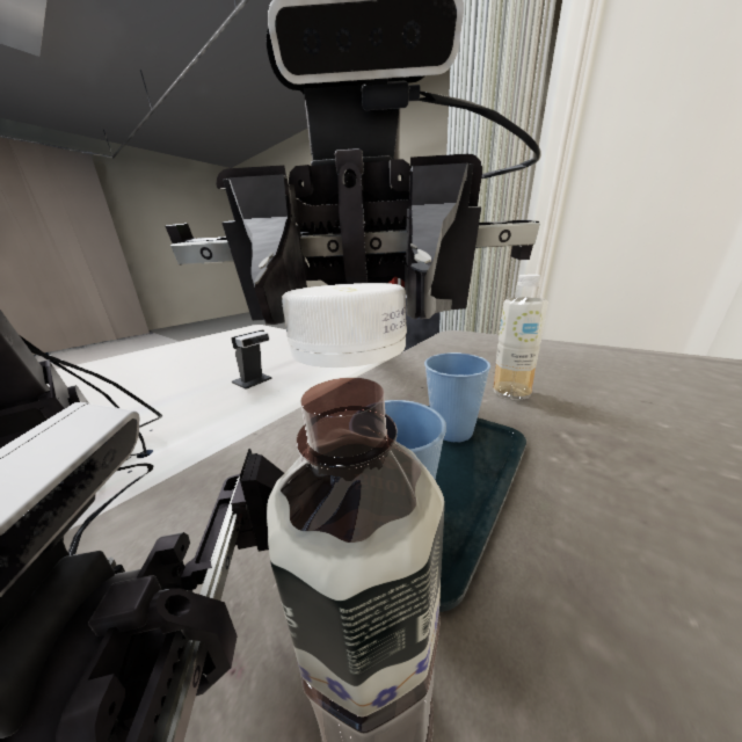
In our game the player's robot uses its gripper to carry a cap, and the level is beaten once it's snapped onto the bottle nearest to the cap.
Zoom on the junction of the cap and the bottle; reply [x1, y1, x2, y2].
[220, 230, 470, 480]
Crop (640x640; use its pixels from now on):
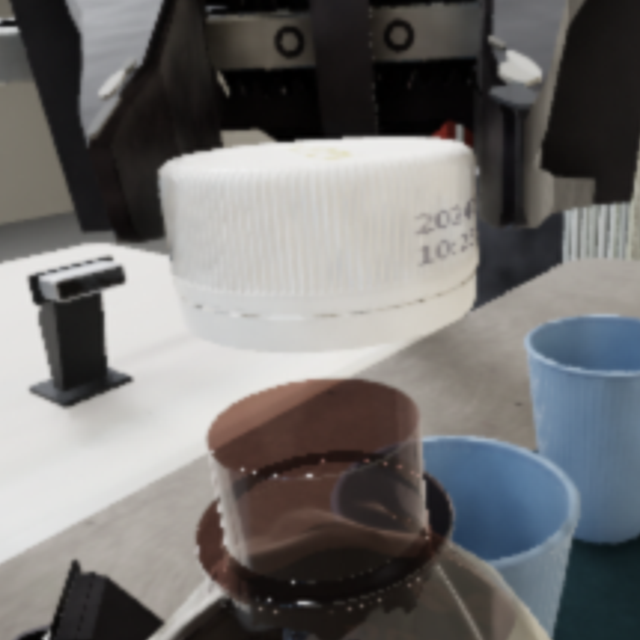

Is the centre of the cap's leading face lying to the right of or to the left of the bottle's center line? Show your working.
Lower end at [330, 301], bottle at [314, 419]
Gap along the axis ≈ 14.6 mm
Pushed straight on, it lands at [341, 426]
Its miss has a component of 27.0 px to the right
Scale that way ≈ 8.85 px/mm
Offset = 27.0 / 8.85 = 3.1 mm
Answer: right

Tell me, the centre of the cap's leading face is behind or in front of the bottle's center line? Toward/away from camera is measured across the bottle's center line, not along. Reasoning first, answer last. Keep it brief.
Lower end at [330, 301], bottle at [314, 419]
Gap along the axis ≈ 14.6 mm
Pushed straight on, it lands at [341, 426]
Its miss has a component of 9.9 px toward the viewer
Scale that way ≈ 3.96 px/mm
Offset = 9.9 / 3.96 = 2.5 mm
Answer: in front
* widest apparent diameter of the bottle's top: 218 px
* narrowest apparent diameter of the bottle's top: 96 px
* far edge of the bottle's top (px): [311, 377]
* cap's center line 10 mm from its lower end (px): [322, 204]
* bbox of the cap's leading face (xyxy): [182, 265, 474, 354]
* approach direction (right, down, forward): [0.06, 0.92, 0.38]
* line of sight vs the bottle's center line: 64°
